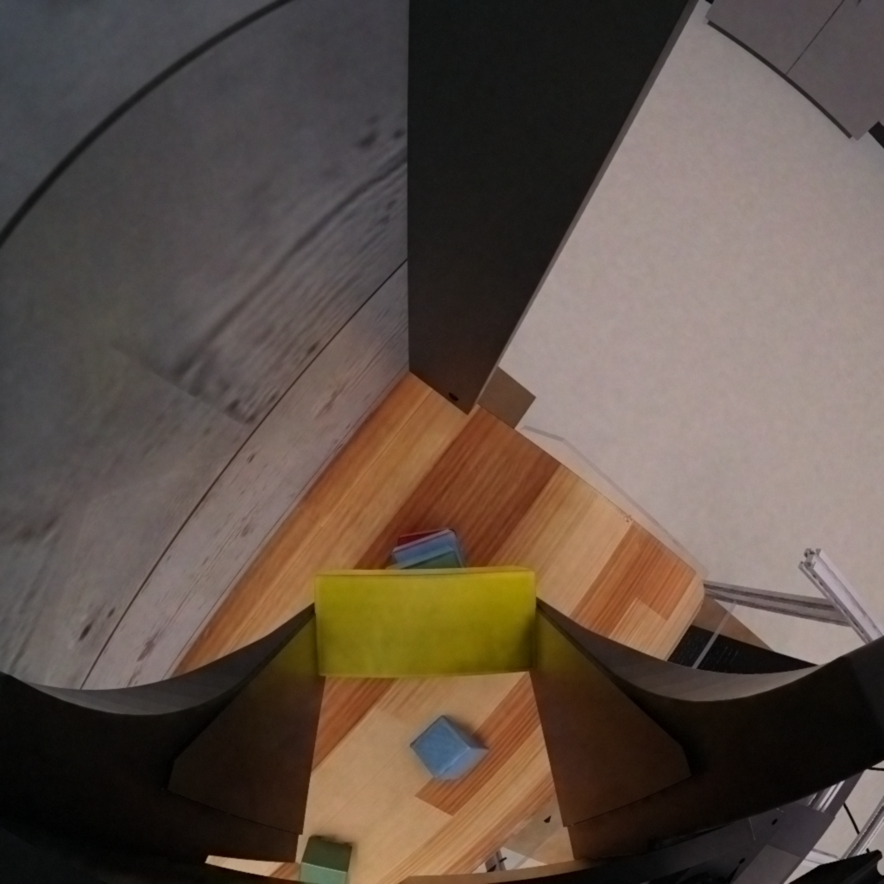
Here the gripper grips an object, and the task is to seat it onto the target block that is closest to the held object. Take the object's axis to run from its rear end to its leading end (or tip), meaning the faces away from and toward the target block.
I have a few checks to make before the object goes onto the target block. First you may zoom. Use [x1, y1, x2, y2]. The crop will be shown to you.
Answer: [270, 410, 550, 690]
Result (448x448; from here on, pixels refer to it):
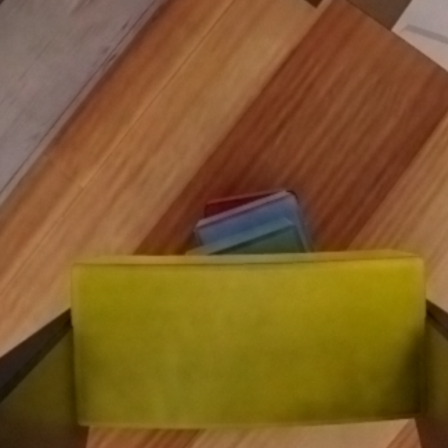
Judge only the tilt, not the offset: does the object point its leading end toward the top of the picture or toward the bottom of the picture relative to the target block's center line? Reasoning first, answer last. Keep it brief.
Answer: Leading end at (249,323)
20 mm back along its center line: (249,340)
If it were straight, that would be at (252,346)
The difference has a component of 6.7 px toward the top of the picture
At about 5.39 px/mm, that's 6.7 / 5.39 = 1.2 mm
Its rear end leans asin(1.2 / 20) = 3° that way, so its leading end points toward the bottom of the picture
=> down
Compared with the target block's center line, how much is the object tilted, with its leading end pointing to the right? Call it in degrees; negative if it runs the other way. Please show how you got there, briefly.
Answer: Leading end at (249,323)
20 mm back along its center line: (249,340)
If it were straight, that would be at (252,346)
The difference has a component of 3.1 px to the left
At about 5.69 px/mm, that's 3.1 / 5.69 = 0.5 mm
Its rear end leans asin(0.5 / 20) = 1° that way, so its leading end points to the right
=> 1
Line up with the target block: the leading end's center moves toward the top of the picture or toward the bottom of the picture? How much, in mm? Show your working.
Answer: Leading end at (249,323), target block at (258,302)
Gap along the axis ≈ 21.8 mm
Pushed straight on, it lands at (246,304)
Its miss has a component of 1.9 px toward the bottom of the picture
Scale that way ≈ 4.16 px/mm
Offset = 1.9 / 4.16 = 0.5 mm
=> 0.5 mm up
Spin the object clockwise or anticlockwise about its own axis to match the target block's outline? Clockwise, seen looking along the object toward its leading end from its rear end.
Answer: anticlockwise
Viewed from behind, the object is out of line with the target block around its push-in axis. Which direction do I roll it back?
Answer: Counterclockwise
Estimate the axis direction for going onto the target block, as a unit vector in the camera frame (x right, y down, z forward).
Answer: [-0.06, 0.16, 0.98]
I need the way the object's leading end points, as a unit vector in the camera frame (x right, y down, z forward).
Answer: [-0.04, 0.22, 0.97]
